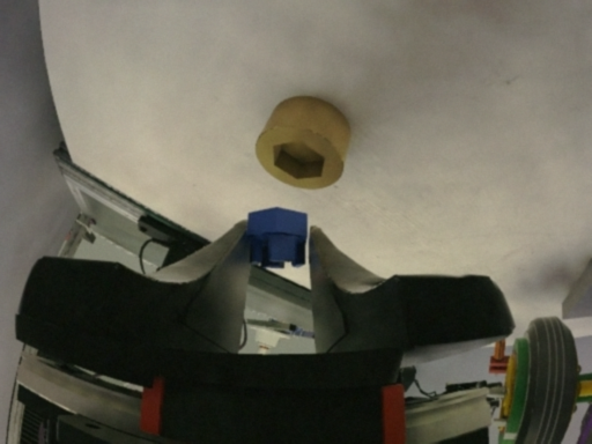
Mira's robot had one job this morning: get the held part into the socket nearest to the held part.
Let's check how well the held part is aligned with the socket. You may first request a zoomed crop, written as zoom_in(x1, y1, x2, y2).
zoom_in(210, 120, 400, 310)
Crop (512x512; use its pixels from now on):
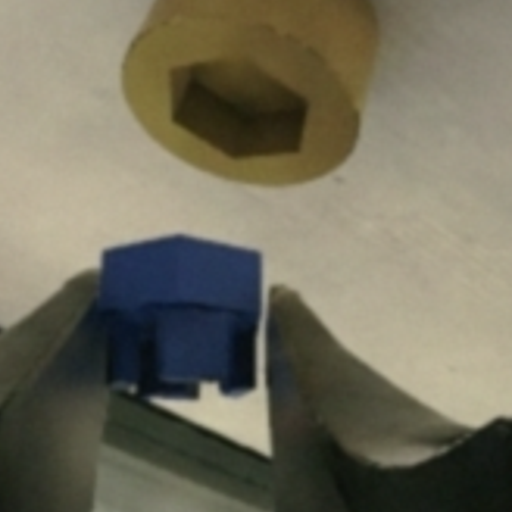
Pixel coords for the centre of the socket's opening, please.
[236, 111]
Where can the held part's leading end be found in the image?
[183, 264]
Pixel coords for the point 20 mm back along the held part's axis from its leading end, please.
[180, 368]
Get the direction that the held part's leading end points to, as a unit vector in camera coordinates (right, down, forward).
[0.01, -0.95, 0.31]
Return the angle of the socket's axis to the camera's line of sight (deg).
50°
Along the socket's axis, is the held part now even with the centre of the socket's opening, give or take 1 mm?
No
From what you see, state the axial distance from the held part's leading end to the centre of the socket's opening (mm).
37.9 mm
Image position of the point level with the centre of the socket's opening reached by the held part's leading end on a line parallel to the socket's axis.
[237, 118]
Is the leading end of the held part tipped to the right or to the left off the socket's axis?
Left
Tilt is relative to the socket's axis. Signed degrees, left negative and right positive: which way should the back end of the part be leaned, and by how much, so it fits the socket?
-17°
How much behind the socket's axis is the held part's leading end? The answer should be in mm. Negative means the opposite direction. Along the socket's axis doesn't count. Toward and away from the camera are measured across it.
2.2
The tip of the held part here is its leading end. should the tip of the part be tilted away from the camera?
yes
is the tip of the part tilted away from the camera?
no
